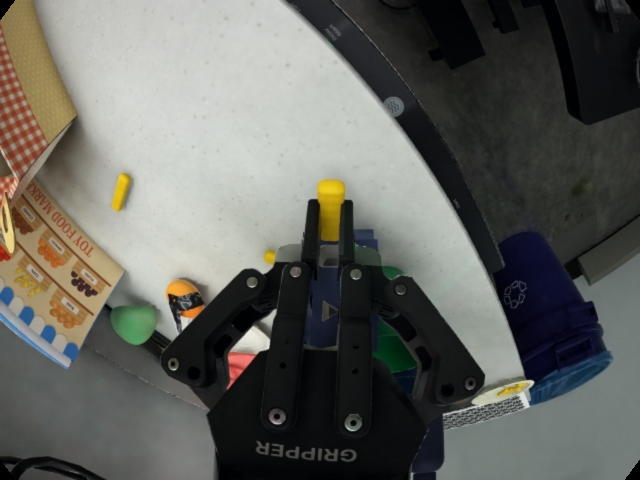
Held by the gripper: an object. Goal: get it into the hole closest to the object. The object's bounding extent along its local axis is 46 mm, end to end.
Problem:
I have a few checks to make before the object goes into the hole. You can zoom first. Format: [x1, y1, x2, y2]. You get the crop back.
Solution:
[250, 150, 390, 290]
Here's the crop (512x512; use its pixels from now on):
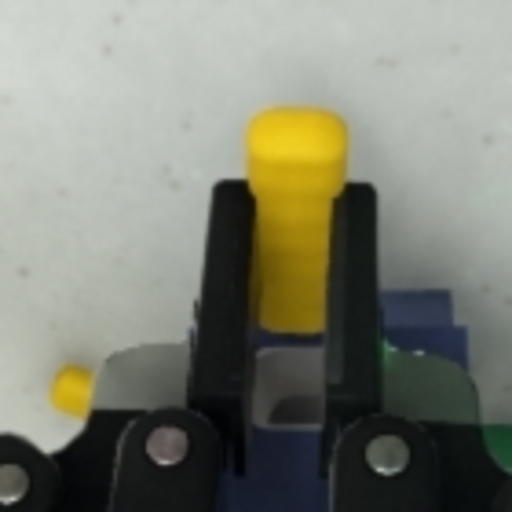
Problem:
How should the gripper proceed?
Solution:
Tilt the object's back end 11 degrees left and 10 degrees closer to the camera, pivoting on its leading end. Shift the object 3.6 mm left and 10.5 mm closer to the camera. Then push it straight in.
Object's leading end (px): [294, 317]
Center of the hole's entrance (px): [295, 387]
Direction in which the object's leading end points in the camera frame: [0.02, 0.55, 0.84]
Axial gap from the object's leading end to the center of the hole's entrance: 3.7 mm
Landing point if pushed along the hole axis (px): [296, 325]
